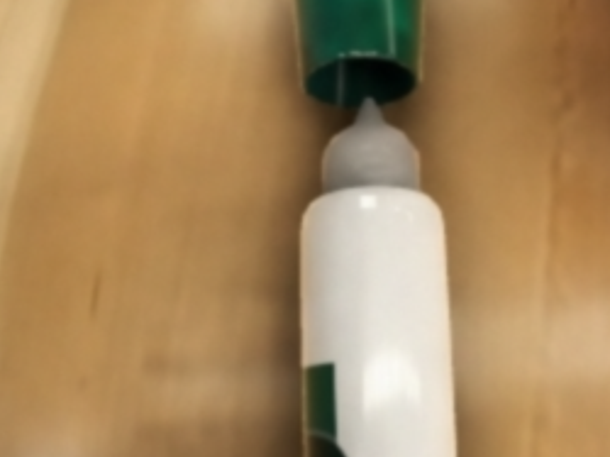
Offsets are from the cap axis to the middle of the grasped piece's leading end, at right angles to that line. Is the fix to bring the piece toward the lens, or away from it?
Toward the lens, 2.0 mm.
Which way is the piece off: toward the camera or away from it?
Away from the camera, 2.0 mm.
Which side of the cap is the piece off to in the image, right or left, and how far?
Right, 1.0 mm
